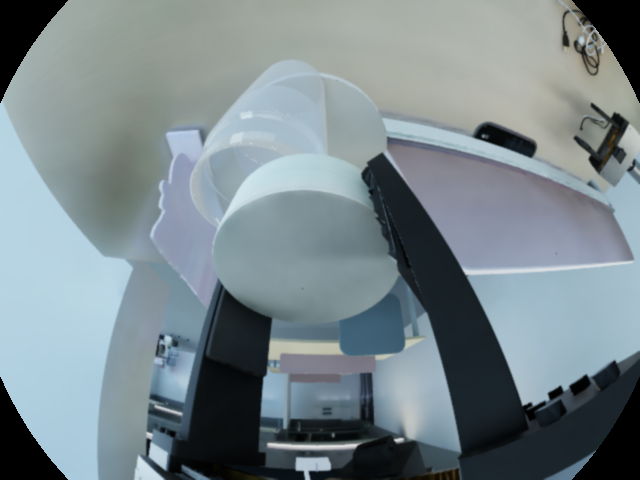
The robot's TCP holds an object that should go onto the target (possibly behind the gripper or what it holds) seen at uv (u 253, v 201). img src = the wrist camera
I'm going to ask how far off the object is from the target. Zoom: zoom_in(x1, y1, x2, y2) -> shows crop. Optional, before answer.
zoom_in(130, 30, 490, 390)
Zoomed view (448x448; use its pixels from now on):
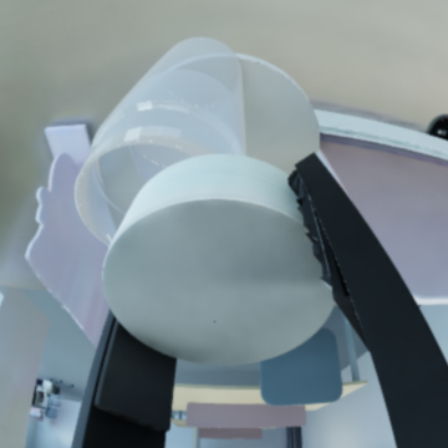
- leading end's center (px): (223, 248)
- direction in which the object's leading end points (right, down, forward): [-0.01, -0.65, 0.76]
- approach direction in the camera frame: [0.00, -0.80, 0.59]
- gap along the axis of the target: 14.3 mm
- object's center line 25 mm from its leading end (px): (220, 302)
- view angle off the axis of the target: 46°
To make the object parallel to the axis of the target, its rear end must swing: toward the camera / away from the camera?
away
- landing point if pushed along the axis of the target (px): (224, 219)
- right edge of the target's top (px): (237, 225)
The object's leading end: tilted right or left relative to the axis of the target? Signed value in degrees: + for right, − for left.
3
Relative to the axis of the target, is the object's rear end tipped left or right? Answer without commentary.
left
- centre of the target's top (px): (153, 213)
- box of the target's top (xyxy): [73, 140, 238, 263]
